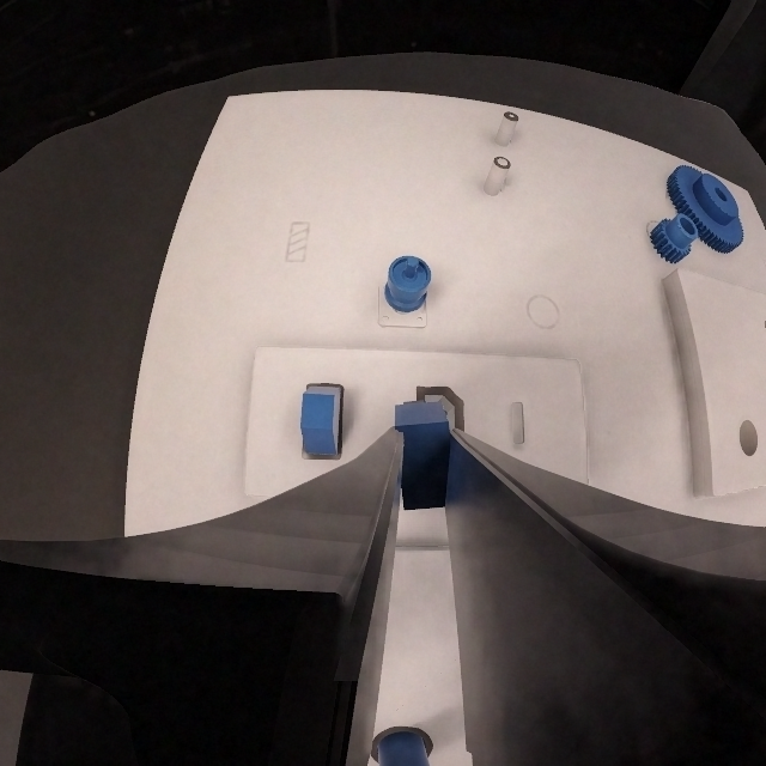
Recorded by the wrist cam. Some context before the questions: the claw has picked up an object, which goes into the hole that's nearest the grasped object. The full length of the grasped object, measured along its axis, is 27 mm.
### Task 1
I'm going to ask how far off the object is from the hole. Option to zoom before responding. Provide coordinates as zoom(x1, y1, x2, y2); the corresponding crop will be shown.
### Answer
zoom(310, 320, 500, 510)
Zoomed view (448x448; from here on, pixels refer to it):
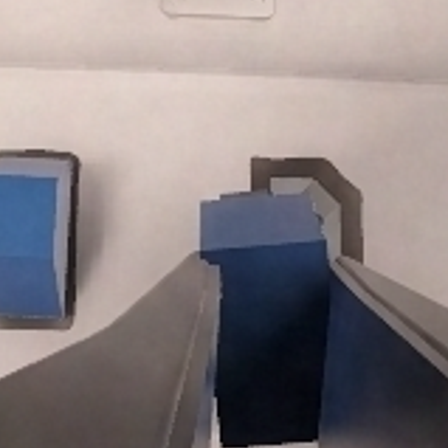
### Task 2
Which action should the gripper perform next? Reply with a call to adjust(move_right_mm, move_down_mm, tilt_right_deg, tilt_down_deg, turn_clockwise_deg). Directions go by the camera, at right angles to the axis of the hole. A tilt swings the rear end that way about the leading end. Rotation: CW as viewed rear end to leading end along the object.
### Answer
adjust(8.5, -3.7, 5, -28, 0)
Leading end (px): [258, 256]
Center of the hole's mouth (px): [306, 242]
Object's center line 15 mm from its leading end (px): [265, 303]
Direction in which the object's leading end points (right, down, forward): [0.04, -0.22, 0.97]
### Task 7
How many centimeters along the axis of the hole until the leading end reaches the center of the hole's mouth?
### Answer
Can't tell exactly from nearly end-on: probably 0.1 to 1.5 cm. A look from the side would help.
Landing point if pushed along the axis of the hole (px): [245, 270]
